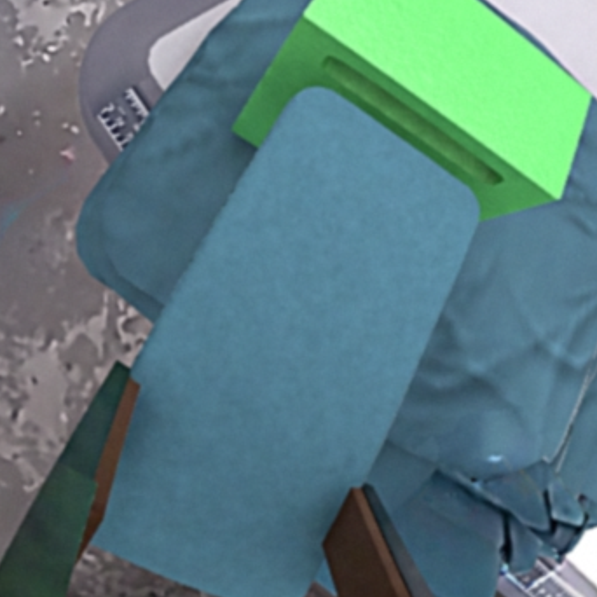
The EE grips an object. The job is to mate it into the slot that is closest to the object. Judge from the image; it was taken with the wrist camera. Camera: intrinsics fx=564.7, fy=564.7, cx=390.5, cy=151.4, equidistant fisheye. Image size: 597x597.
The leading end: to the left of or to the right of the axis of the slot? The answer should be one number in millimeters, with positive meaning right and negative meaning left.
-1.9
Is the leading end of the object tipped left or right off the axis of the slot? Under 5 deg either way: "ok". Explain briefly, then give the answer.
Leading end at (397, 144)
50 mm back along its center line: (307, 320)
If it were straight, that would be at (306, 320)
The difference has a component of 0.2 px right
At about 4.45 px/mm, that's 0.2 / 4.45 = 0.0 mm
Its rear end leans asin(0.0 / 50) = 0° that way
=> ok
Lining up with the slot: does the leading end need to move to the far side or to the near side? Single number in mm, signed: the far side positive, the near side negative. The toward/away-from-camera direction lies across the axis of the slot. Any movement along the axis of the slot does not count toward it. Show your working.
Leading end at (397, 144), slot at (415, 124)
Gap along the axis ≈ 8.9 mm
Pushed straight in, it lands at (411, 117)
Its miss has a component of 4.1 px to the near side
Scale that way ≈ 1.9 px/mm
Offset = 4.1 / 1.9 = 2.2 mm
=> +2.2
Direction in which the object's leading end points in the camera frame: [0.41, -0.80, 0.45]
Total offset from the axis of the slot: 2.9 mm
